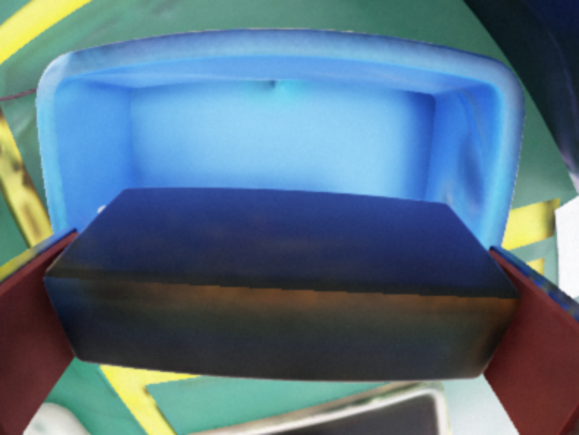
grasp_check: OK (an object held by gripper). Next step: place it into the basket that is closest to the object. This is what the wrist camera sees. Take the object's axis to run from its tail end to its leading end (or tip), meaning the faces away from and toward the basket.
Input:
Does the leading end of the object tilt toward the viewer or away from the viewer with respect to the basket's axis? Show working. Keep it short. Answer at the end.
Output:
If it were straight, the object would be seen about 19° from end-on
It's seen about 27° from end-on
Its tail end leans 27 - 19 = 8° away from the viewer, so its leading end points toward the viewer
Final answer: toward
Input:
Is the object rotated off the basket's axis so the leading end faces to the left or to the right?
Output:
left
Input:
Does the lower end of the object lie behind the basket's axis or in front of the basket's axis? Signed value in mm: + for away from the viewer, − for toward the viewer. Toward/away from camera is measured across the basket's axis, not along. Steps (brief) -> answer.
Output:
Leading end at [284, 228], basket at [269, 208]
Gap along the axis ≈ 6.0 mm
Pushed straight in, it lands at [285, 221]
Its miss has a component of 9.7 px away from the viewer
Scale that way ≈ 3.4 px/mm
Offset = 9.7 / 3.4 = 2.9 mm
Final answer: 2.9
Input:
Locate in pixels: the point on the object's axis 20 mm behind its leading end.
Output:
[283, 270]
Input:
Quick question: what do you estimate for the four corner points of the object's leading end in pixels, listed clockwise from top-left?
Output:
[122, 186], [448, 201], [428, 271], [135, 258]
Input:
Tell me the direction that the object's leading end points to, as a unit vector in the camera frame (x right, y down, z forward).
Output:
[0.03, -0.58, 0.81]
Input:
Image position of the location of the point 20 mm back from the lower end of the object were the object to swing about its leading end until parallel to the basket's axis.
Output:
[281, 257]
